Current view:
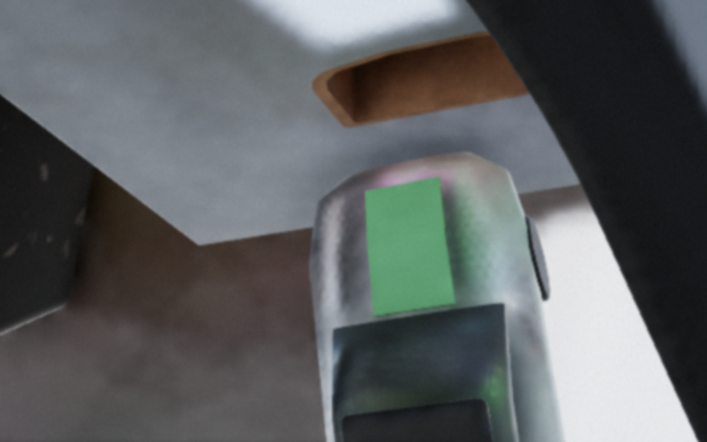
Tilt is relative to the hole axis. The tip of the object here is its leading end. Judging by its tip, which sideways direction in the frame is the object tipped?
Left
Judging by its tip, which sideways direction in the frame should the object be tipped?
Right
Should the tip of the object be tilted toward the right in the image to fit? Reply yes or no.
yes
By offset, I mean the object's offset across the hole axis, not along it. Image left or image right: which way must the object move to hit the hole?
Image right
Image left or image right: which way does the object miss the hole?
Image left
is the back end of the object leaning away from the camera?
yes
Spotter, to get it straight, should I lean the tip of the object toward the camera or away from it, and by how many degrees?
Away from the camera, 3°
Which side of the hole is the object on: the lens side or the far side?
the far side
